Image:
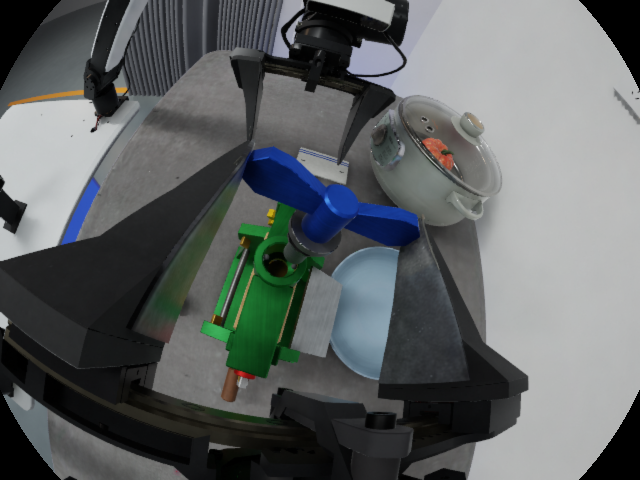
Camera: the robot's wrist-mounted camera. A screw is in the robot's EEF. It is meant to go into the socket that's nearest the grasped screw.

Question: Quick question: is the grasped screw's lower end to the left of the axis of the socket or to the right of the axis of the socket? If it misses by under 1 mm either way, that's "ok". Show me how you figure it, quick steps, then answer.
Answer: Leading end at [293, 254], socket at [280, 259]
Gap along the axis ≈ 7.7 mm
Pushed straight in, it lands at [291, 259]
Its miss has a component of 9.2 px right
Scale that way ≈ 1.8 px/mm
Offset = 9.2 / 1.8 = 5.1 mm
=> Right

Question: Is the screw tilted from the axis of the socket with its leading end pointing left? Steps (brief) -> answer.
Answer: Leading end at [293, 254]
50 mm back along its center line: [340, 202]
If it were straight, that would be at [317, 207]
The difference has a component of 20.2 px right
At about 2.81 px/mm, that's 20.2 / 2.81 = 7.2 mm
Its top leans asin(7.2 / 50) = 8° that way, so its leading end points left
=> Yes

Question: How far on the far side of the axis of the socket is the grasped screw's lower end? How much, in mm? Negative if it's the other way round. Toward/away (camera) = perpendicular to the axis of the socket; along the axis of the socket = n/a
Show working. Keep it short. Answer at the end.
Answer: Leading end at [293, 254], socket at [280, 259]
Gap along the axis ≈ 7.7 mm
Pushed straight in, it lands at [291, 259]
Its miss has a component of 4.6 px to the far side
Scale that way ≈ 1.69 px/mm
Offset = 4.6 / 1.69 = 2.7 mm
=> 2.7

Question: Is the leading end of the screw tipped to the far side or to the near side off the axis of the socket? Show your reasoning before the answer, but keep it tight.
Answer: Leading end at [293, 254]
50 mm back along its center line: [340, 202]
If it were straight, that would be at [317, 207]
The difference has a component of 15.5 px to the far side
At about 2.29 px/mm, that's 15.5 / 2.29 = 6.8 mm
Its top leans asin(6.8 / 50) = 8° that way, so its leading end points to the near side
=> Near side
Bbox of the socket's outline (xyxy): [262, 242, 298, 277]
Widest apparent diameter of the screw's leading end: 23 px
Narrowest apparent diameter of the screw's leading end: 19 px
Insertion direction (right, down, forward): [-0.26, 0.38, 0.89]
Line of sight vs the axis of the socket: 19°
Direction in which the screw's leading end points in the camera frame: [-0.43, 0.43, 0.79]
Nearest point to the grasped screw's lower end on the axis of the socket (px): [282, 255]
